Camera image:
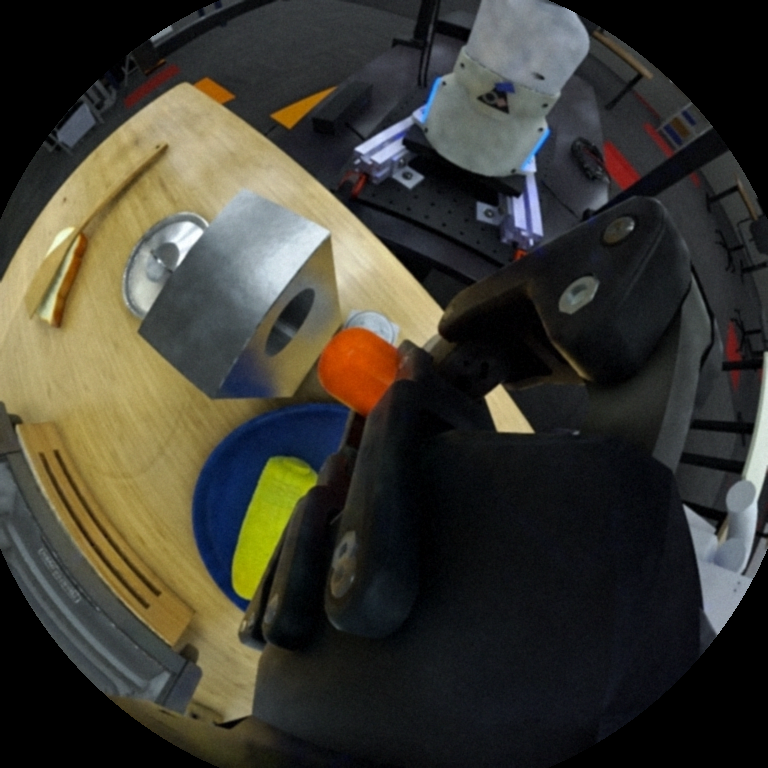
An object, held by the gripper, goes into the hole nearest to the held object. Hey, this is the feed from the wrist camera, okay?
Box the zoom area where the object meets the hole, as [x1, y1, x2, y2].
[220, 250, 410, 440]
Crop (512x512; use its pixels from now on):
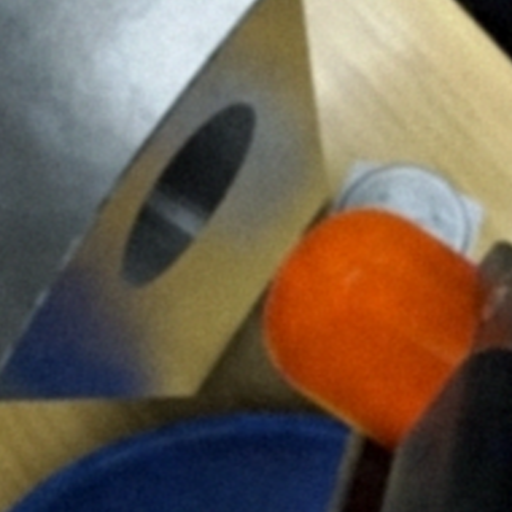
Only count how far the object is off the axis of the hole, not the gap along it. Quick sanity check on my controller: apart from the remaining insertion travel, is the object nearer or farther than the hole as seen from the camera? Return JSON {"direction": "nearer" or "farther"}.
{"direction": "nearer"}
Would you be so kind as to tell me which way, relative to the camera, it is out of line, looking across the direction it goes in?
Toward the camera
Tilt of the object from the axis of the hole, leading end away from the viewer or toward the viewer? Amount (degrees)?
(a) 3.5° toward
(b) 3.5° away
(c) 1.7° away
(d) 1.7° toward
d
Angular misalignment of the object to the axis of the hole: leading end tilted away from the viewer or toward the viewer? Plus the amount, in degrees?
Toward, 1.7°
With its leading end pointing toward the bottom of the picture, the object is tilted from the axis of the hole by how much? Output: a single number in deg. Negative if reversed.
-0.3
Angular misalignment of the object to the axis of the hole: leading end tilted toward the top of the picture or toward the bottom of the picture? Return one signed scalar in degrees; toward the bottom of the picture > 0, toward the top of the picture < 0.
-0.3
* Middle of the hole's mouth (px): (190, 196)
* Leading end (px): (286, 259)
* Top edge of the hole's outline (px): (252, 107)
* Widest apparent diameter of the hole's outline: 219 px
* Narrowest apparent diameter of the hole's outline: 66 px
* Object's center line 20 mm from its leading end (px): (390, 329)
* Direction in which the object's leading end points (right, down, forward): [-0.83, -0.56, -0.10]
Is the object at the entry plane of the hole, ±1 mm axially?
No
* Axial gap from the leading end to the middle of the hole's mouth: 0.0200 m
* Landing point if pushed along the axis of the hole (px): (187, 193)
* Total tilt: 1.7°
